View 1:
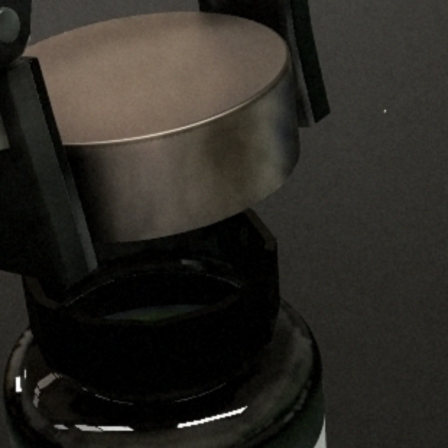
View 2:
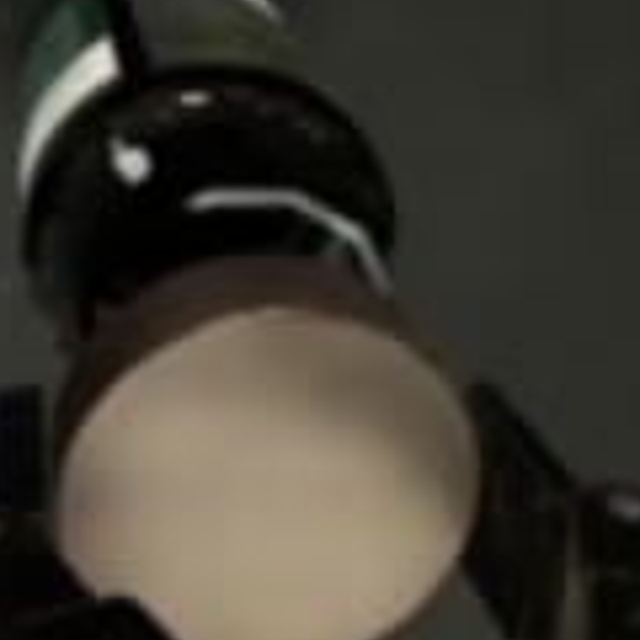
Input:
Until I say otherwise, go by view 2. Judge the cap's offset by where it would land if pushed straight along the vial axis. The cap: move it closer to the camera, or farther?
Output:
Closer

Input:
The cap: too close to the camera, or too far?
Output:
Too far

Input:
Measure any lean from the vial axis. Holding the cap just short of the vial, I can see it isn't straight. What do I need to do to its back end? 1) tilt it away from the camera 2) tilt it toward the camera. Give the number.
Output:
1

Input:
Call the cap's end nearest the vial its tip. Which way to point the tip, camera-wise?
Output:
Toward the camera.

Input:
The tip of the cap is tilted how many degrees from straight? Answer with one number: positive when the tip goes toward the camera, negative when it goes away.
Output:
-5°

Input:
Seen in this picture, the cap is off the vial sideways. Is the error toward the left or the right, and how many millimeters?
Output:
Toward the left, 2.8 mm

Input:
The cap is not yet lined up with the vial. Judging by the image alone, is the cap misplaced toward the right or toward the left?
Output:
Toward the left

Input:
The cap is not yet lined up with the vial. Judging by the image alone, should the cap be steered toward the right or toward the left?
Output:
Toward the right
